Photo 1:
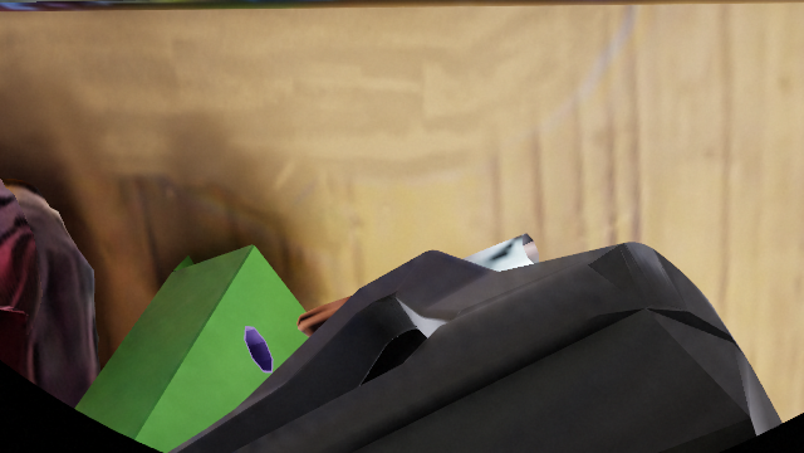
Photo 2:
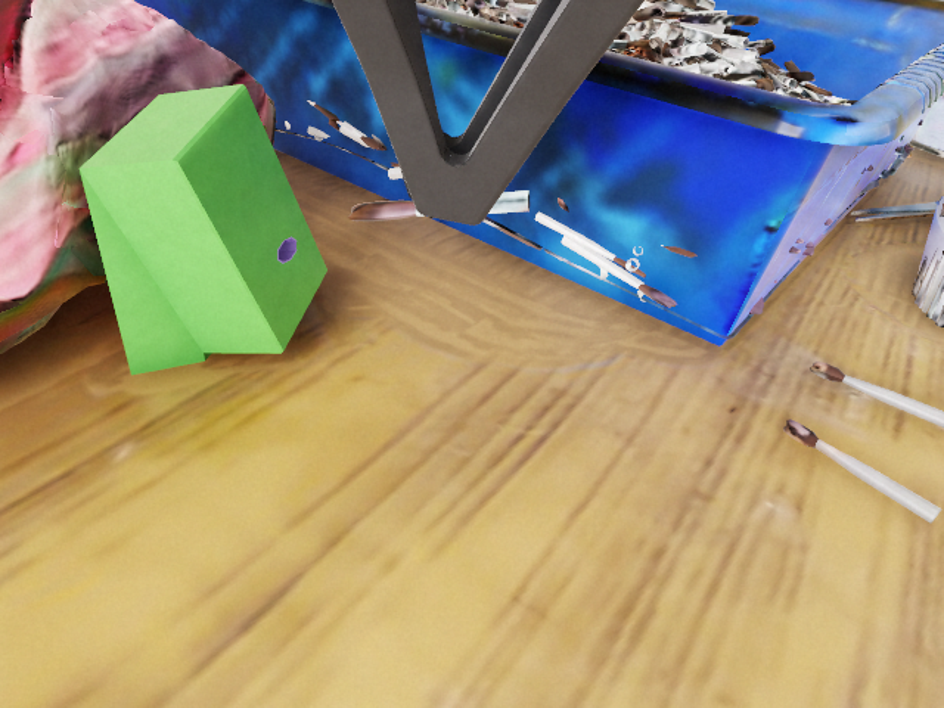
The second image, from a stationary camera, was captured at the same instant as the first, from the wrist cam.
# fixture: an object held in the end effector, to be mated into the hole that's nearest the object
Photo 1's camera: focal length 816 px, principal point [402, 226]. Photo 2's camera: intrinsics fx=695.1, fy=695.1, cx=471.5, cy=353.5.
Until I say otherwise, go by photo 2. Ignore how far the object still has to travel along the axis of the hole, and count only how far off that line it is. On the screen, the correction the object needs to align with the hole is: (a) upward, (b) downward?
(b) downward

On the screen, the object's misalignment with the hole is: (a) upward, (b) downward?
(a) upward

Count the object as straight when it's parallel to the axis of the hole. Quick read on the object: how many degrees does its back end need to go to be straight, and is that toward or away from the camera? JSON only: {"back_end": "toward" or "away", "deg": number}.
{"back_end": "toward", "deg": 5}
